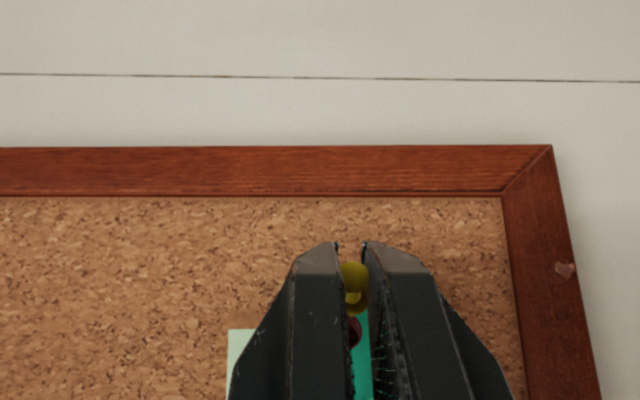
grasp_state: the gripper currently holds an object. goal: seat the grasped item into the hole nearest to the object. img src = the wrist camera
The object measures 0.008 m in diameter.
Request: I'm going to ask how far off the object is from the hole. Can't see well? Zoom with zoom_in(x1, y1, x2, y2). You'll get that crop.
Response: zoom_in(290, 260, 410, 380)
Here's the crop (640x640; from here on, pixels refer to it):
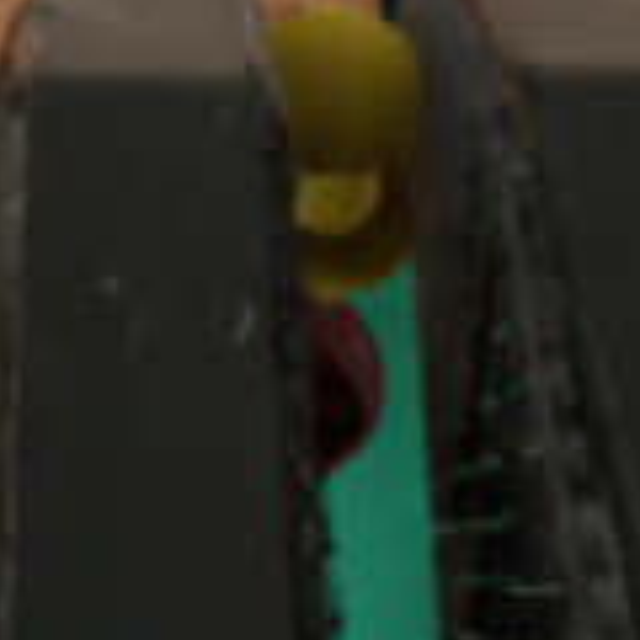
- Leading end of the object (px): (326, 305)
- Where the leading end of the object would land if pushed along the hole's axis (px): (325, 326)

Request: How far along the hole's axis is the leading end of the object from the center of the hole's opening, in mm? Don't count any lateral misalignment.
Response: Unclear from nearly end-on: roughly 0 to 14 mm. A look from the side would settle it.
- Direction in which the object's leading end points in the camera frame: [0.04, 0.56, 0.83]

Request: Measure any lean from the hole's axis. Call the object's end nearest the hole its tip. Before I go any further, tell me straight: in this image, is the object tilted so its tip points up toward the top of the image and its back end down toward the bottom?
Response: No

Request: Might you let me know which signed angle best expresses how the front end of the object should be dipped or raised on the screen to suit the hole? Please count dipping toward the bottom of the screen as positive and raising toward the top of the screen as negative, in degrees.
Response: -10°
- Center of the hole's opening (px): (282, 380)

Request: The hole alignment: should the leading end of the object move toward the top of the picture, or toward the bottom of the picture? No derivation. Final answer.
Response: Down

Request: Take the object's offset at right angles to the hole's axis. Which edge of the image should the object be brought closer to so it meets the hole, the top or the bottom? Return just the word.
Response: bottom
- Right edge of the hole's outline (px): (374, 379)
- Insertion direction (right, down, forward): [0.05, 0.41, 0.91]
